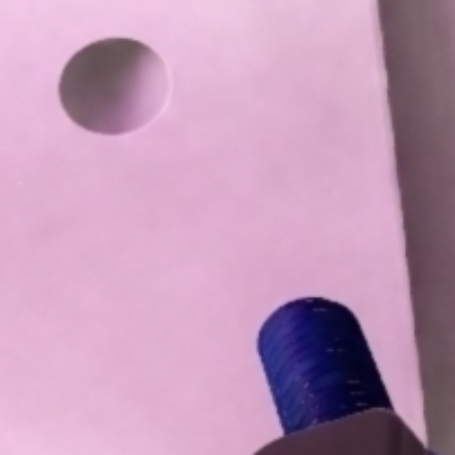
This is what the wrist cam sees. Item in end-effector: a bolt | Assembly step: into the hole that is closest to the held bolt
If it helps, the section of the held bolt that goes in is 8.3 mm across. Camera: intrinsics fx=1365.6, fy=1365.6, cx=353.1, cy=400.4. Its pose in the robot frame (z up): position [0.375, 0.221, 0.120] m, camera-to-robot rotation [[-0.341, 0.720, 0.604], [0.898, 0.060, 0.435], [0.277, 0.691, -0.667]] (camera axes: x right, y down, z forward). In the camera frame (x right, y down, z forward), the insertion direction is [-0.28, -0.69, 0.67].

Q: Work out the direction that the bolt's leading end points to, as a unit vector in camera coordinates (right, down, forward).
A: [-0.23, -0.61, 0.76]
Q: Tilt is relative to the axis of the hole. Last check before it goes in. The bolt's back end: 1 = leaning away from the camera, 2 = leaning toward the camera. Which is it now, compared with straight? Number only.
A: 2
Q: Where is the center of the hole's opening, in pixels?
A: (115, 88)
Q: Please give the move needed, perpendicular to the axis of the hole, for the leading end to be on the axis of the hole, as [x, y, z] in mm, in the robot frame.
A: [-6.7, -13.7, 0.0]
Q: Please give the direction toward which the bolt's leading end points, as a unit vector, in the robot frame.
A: [0.10, 0.08, -0.99]
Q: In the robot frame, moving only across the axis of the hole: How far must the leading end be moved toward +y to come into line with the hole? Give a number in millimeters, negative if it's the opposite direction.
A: -14
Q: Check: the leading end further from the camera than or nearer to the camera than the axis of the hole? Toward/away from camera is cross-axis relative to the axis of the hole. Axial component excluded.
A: Further
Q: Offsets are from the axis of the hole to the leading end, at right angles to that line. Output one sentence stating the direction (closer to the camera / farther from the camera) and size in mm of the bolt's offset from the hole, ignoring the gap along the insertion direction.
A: The bolt is 13 mm farther from the camera.
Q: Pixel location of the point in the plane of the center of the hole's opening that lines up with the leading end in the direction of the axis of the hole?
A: (246, 176)
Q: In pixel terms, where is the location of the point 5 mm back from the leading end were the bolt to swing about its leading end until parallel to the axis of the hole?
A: (325, 379)
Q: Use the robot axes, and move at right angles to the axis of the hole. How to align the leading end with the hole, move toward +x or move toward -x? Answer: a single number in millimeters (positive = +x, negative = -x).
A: -7
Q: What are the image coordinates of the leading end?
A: (308, 336)
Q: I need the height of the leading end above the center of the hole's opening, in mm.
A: 22 mm
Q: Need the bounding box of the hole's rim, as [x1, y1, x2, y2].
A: [61, 39, 169, 134]
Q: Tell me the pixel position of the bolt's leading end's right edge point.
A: (358, 320)
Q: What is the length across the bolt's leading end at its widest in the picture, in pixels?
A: 105 px
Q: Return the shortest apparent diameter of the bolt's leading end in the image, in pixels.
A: 83 px
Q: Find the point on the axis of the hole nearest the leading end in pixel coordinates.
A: (164, 251)
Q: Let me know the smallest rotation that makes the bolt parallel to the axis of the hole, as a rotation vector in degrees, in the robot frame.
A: [-5, 6, 0]
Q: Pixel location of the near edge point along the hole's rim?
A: (98, 42)
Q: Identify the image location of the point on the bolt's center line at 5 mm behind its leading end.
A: (322, 374)
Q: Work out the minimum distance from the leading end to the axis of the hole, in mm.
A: 15 mm
